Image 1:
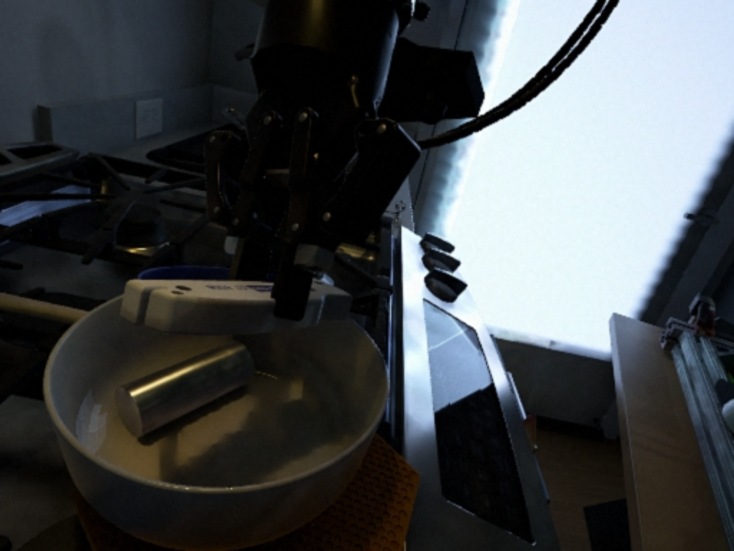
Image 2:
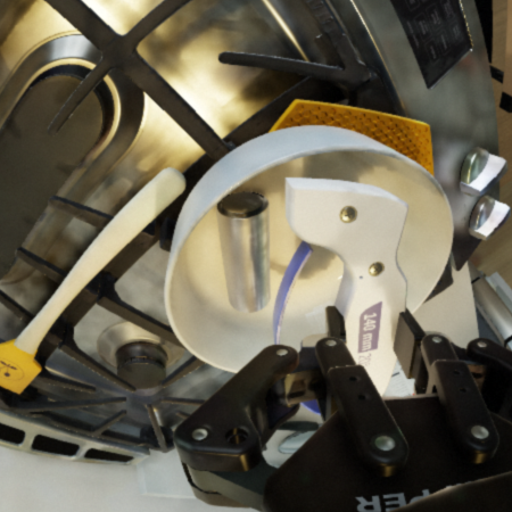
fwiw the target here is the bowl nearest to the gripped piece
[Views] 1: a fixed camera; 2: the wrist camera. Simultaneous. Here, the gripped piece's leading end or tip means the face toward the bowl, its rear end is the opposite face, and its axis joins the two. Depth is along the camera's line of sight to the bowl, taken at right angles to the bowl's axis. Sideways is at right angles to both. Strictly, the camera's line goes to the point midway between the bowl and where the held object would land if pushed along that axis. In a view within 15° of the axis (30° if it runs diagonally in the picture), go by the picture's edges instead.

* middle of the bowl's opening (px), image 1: (235, 354)
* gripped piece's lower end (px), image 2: (334, 314)

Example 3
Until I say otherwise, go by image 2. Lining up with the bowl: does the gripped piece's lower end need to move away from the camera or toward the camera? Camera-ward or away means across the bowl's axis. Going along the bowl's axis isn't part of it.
away

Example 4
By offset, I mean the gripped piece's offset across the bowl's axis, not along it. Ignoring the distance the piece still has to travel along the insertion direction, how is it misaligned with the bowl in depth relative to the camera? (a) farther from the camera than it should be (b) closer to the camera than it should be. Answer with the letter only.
b
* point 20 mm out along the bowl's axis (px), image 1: (238, 324)
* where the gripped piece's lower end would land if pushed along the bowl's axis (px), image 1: (241, 346)
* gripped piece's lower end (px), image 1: (245, 312)
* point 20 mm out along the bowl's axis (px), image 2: (337, 317)
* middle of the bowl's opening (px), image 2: (324, 291)
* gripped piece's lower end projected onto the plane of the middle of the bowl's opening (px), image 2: (319, 283)

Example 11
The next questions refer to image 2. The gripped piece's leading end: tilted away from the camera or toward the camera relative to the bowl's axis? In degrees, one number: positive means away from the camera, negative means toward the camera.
18

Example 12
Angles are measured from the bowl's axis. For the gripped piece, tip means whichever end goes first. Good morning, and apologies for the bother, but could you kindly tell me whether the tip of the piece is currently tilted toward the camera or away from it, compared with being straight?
Away
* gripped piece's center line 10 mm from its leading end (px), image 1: (249, 294)

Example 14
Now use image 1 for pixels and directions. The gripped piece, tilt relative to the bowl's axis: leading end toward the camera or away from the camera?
toward

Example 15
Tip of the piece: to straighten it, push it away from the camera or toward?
Away

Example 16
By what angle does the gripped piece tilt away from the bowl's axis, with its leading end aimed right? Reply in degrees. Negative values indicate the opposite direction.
-7

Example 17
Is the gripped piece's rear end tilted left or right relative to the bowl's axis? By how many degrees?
7 degrees right
